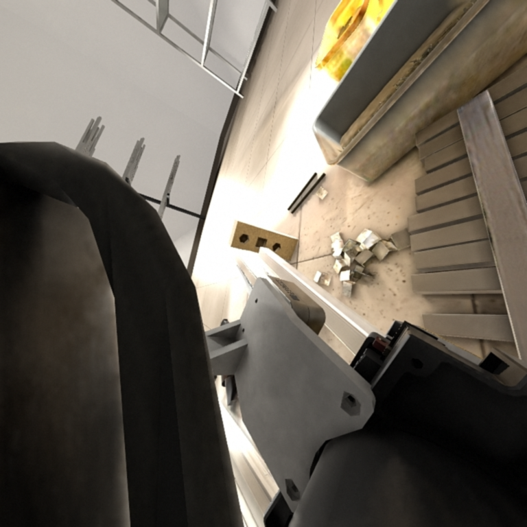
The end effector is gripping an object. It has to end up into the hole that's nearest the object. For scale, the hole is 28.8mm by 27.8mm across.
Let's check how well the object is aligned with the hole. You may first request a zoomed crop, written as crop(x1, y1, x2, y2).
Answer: crop(220, 200, 320, 300)
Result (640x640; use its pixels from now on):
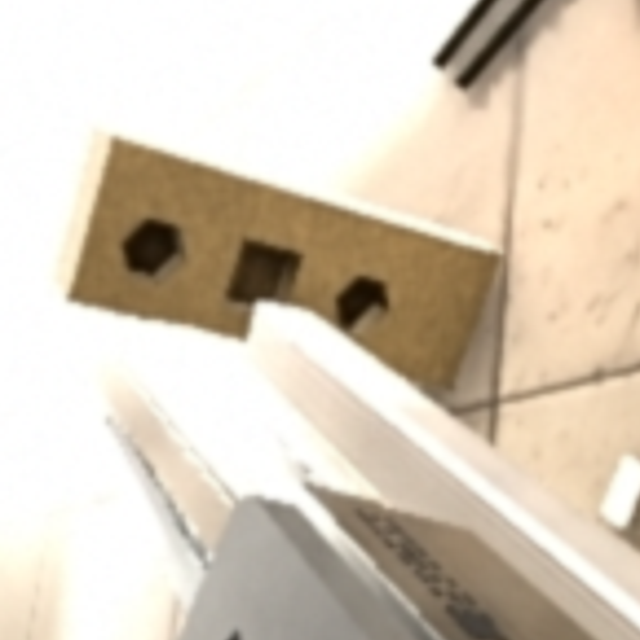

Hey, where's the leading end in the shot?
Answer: [276, 336]

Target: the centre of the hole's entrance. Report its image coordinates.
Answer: [263, 279]

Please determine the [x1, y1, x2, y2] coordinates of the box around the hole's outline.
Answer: [222, 237, 304, 319]

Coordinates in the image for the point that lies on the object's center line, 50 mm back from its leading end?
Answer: [319, 373]

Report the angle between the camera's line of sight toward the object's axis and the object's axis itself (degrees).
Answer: 23 degrees

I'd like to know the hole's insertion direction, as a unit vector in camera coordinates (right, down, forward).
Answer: [-0.36, -0.35, 0.86]

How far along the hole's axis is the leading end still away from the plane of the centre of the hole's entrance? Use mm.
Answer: Unclear at this size: probably 0 to 40 mm. A closer look would settle it.

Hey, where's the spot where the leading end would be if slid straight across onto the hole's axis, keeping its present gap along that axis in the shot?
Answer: [293, 300]

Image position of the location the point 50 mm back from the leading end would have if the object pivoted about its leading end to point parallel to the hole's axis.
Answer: [328, 378]

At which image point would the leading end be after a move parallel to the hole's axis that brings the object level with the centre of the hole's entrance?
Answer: [247, 313]

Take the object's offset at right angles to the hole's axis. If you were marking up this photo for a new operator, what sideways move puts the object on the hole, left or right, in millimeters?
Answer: Right, 7.0 mm

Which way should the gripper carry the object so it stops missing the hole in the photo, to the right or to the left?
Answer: It should carry it to the right.

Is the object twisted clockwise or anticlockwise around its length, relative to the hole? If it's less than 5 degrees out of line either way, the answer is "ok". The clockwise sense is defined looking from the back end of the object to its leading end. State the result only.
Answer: ok

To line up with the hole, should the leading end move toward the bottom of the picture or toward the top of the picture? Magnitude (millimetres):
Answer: up, 13.9 mm

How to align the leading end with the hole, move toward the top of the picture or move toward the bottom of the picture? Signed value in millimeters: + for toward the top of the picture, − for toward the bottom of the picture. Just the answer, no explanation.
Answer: 13.9

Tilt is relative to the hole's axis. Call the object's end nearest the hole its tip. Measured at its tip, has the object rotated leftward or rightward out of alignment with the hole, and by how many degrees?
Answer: Rightward, 4°

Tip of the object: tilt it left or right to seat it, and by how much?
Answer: Left by 4°

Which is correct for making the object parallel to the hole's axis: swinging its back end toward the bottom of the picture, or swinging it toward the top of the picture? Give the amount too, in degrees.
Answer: down, 2 degrees

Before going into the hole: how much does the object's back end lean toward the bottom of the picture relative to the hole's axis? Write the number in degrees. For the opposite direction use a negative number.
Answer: -2
